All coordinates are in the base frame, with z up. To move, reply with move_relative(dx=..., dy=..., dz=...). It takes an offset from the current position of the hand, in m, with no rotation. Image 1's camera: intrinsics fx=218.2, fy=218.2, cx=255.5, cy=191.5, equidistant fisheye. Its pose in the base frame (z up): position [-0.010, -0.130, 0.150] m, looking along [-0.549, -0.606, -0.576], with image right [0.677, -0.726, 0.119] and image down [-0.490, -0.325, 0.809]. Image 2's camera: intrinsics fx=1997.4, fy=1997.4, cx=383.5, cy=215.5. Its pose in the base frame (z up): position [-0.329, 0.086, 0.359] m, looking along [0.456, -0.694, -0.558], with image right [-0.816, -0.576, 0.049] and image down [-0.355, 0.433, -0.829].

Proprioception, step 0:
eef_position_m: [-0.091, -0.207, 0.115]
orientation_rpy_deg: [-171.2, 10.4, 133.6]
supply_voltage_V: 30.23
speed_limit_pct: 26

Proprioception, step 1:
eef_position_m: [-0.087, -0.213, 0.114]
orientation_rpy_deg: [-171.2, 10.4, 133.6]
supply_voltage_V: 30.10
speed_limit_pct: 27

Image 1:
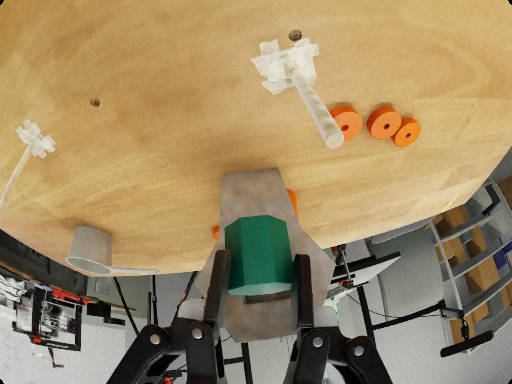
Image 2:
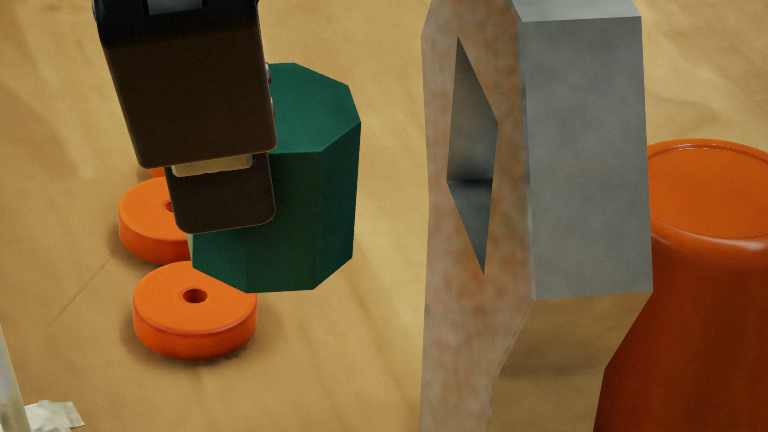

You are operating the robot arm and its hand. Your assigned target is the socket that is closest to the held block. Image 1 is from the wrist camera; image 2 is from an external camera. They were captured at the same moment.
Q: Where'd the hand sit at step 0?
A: [-0.091, -0.207, 0.115]

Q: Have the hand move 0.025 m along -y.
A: move_relative(dx=0.000, dy=-0.025, dz=0.000)
